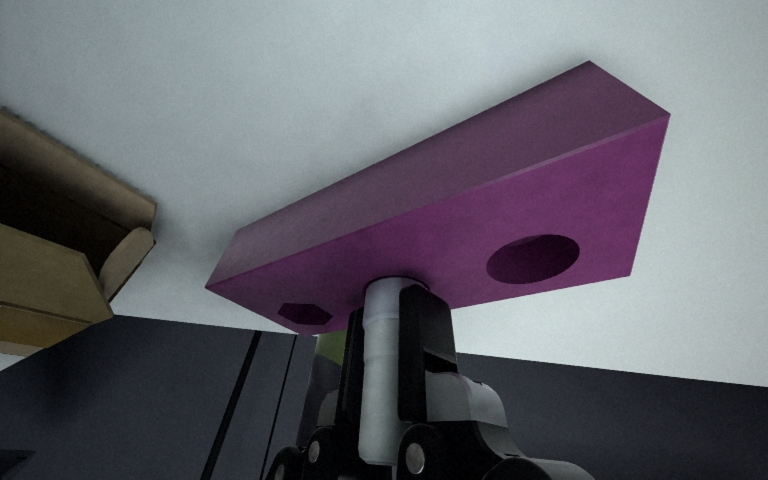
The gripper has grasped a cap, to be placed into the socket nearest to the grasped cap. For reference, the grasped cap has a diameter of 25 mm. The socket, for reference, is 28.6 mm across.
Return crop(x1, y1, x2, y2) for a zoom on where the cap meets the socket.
crop(270, 200, 550, 480)
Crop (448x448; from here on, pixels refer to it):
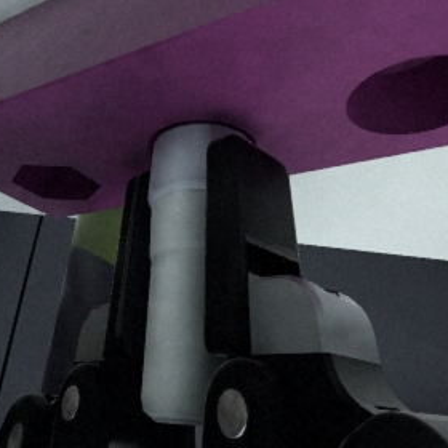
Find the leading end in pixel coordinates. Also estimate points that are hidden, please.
[203, 150]
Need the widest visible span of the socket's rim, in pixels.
109
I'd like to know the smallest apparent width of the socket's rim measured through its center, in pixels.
54
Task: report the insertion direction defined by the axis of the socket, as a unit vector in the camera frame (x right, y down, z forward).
[0.05, -0.76, 0.65]
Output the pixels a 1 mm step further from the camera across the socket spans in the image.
1.9
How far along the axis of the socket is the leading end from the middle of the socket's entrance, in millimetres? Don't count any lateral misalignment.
2.5 mm
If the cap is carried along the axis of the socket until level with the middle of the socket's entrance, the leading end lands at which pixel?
[204, 141]
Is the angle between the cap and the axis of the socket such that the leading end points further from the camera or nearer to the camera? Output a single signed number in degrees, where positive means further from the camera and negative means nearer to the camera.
0
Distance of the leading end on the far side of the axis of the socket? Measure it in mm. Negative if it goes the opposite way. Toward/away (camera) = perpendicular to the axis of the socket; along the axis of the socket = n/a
-4.5
